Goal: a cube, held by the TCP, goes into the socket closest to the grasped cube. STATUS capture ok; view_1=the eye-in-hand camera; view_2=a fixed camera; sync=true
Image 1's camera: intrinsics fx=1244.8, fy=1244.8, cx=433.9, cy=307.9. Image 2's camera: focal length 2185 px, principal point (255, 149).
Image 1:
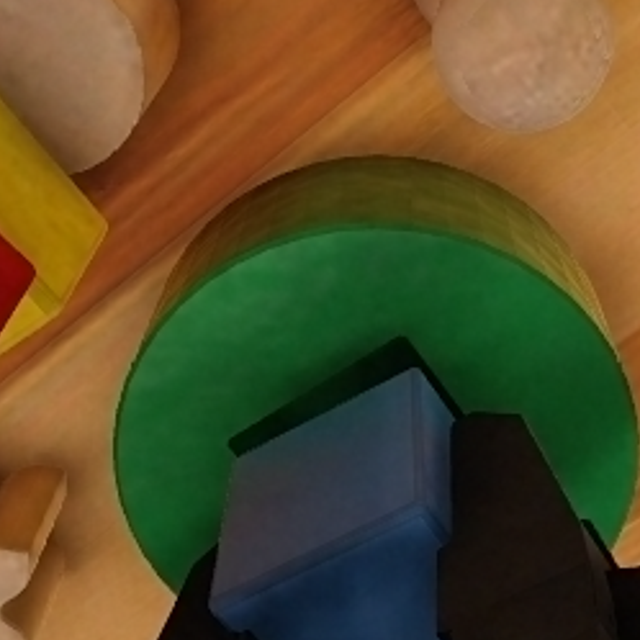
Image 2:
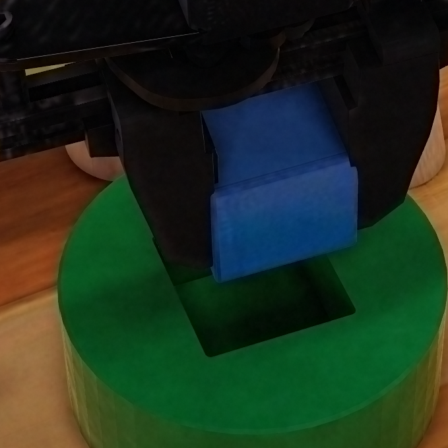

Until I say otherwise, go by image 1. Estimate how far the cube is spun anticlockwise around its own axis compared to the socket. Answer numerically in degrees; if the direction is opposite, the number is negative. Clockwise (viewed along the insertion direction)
-3
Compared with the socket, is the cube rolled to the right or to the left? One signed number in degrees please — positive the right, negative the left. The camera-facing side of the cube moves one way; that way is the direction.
3
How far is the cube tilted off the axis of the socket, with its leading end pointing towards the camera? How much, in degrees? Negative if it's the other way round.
5
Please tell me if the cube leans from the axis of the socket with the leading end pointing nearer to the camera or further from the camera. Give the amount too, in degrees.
Nearer, 5°
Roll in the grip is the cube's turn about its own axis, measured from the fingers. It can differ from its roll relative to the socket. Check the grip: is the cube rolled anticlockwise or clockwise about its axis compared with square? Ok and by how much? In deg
Anticlockwise, 1°
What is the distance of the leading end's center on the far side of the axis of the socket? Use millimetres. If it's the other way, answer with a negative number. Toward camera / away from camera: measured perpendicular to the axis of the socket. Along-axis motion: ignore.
-6
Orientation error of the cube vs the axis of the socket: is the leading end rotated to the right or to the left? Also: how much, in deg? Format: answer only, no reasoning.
0°
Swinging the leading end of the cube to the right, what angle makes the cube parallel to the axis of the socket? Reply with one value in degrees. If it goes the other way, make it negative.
0
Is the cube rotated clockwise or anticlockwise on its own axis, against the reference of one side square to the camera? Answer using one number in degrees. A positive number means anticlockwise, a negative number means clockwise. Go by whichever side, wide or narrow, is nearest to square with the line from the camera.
31
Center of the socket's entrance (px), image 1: (378, 471)
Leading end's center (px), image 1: (383, 489)
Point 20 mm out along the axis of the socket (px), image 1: (377, 551)
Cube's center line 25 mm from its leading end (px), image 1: (383, 622)
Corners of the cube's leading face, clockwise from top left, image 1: (230, 456), (416, 361), (530, 521), (354, 604)
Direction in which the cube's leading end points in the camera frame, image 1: [-0.04, -0.50, 0.87]
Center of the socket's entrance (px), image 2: (252, 274)
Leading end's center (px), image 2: (262, 205)
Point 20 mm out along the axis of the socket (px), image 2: (251, 206)
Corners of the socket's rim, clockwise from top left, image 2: (150, 236), (294, 195), (357, 312), (207, 358)
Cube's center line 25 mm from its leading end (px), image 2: (259, 125)
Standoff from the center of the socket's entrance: 14 mm
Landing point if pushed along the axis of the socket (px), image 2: (263, 253)
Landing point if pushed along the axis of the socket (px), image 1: (384, 436)
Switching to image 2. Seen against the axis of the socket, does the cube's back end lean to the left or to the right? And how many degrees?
Left, 1°
